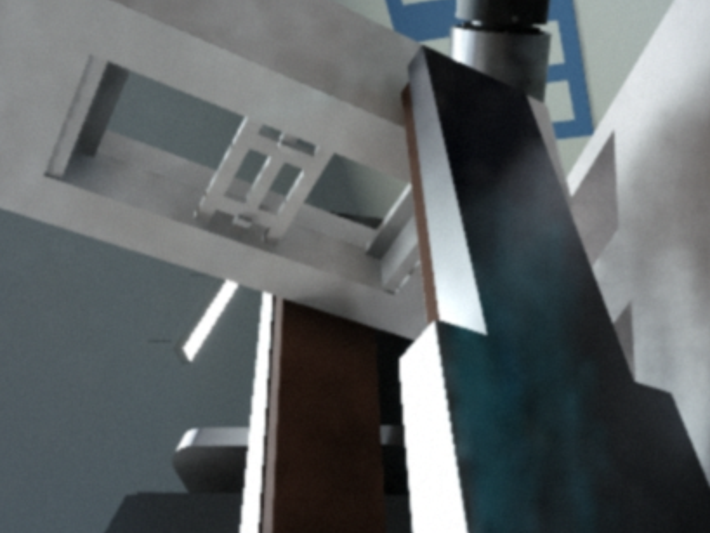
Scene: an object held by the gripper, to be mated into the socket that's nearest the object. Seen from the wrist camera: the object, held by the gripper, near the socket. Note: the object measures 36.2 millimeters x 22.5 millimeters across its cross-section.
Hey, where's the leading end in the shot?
(499, 232)
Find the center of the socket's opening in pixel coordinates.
(562, 257)
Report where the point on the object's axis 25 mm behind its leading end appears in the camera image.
(357, 176)
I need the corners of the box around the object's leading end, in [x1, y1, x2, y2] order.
[433, 107, 585, 356]
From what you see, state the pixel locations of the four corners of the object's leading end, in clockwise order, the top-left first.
(551, 107), (585, 197), (447, 356), (433, 259)
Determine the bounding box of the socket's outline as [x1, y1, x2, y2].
[512, 128, 623, 382]
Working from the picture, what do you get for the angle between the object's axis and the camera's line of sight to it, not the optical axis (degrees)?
62.0°
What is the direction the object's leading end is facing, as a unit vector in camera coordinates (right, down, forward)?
[0.85, 0.34, 0.40]
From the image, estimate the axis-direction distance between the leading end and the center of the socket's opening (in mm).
14 mm
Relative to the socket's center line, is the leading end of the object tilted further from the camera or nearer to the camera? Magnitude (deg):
further, 16.1°
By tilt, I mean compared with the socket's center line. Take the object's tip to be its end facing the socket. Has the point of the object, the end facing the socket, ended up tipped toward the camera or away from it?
Away from it
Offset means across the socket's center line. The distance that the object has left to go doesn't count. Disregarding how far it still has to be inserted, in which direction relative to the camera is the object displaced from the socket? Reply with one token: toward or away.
toward
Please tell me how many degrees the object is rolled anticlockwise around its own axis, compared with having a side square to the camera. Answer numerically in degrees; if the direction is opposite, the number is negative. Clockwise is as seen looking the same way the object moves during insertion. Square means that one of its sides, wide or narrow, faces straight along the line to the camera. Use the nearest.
-33.8
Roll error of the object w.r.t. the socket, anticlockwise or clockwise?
anticlockwise
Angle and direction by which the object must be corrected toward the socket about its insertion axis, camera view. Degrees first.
3.0° clockwise
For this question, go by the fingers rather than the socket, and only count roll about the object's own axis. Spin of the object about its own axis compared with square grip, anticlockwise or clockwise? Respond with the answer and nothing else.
anticlockwise
